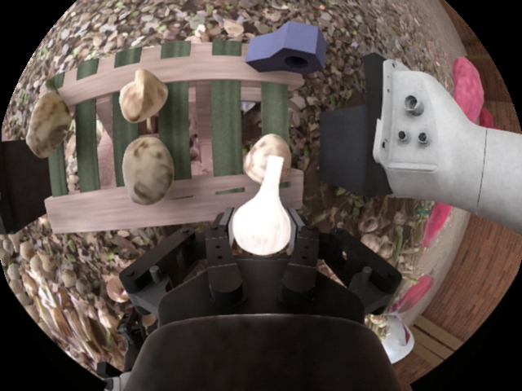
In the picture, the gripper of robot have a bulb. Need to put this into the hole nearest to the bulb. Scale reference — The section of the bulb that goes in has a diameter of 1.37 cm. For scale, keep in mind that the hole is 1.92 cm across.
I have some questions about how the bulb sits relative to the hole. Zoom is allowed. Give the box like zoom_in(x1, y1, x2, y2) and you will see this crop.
zoom_in(180, 40, 410, 270)
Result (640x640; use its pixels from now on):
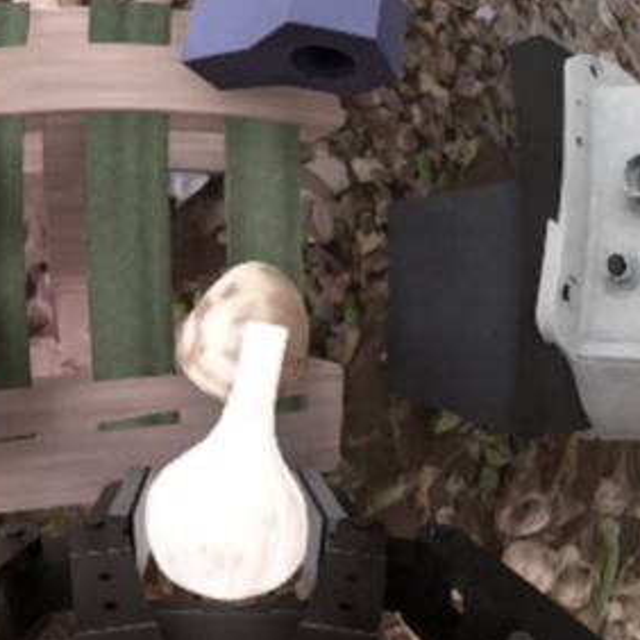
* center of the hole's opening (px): (323, 63)
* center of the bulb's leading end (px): (267, 323)
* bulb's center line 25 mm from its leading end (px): (249, 414)
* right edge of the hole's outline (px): (356, 70)
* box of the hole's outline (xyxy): [289, 46, 356, 79]
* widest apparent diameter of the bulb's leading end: 42 px
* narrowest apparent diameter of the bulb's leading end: 0 px
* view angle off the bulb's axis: 90°
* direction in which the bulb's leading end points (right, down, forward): [0.19, -0.96, -0.22]
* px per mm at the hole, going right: 3.6
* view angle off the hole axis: 60°
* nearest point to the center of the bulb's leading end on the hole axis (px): (276, 325)
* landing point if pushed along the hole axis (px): (315, 61)
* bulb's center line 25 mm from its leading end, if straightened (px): (250, 415)

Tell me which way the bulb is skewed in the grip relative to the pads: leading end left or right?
right
